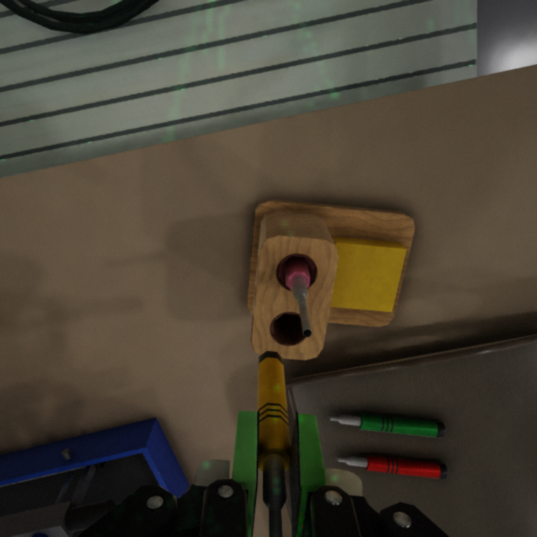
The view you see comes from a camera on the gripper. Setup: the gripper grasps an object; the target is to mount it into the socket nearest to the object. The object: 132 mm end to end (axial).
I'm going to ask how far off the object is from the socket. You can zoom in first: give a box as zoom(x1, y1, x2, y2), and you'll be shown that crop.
zoom(170, 280, 330, 440)
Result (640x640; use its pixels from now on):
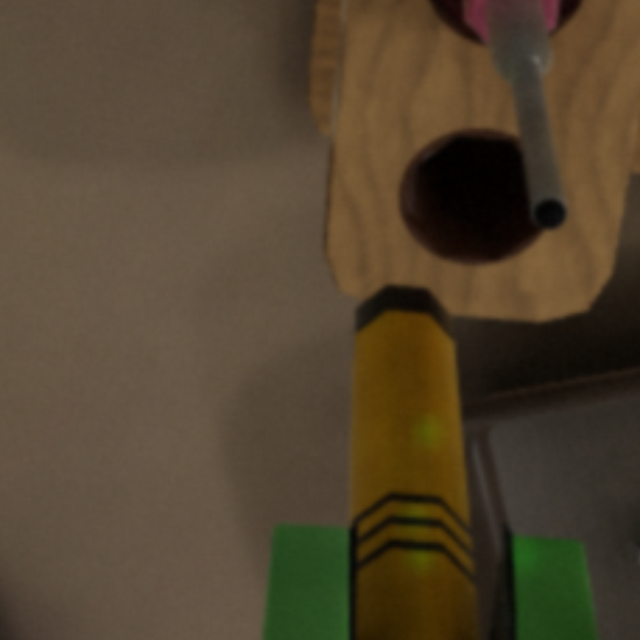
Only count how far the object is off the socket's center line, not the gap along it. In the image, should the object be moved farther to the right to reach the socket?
Yes
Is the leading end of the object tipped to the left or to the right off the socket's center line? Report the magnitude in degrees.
left, 1°
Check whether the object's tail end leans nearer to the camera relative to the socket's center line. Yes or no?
yes
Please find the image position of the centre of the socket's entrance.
[476, 197]
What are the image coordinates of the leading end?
[402, 325]
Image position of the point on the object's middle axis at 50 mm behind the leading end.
[409, 559]
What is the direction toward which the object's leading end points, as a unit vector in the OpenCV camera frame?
[-0.01, -0.29, 0.96]
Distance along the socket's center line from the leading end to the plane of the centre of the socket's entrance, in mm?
33.4 mm
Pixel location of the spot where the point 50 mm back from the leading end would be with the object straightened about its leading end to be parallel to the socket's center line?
[406, 591]
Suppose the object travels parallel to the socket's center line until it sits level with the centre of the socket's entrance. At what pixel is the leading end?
[400, 200]
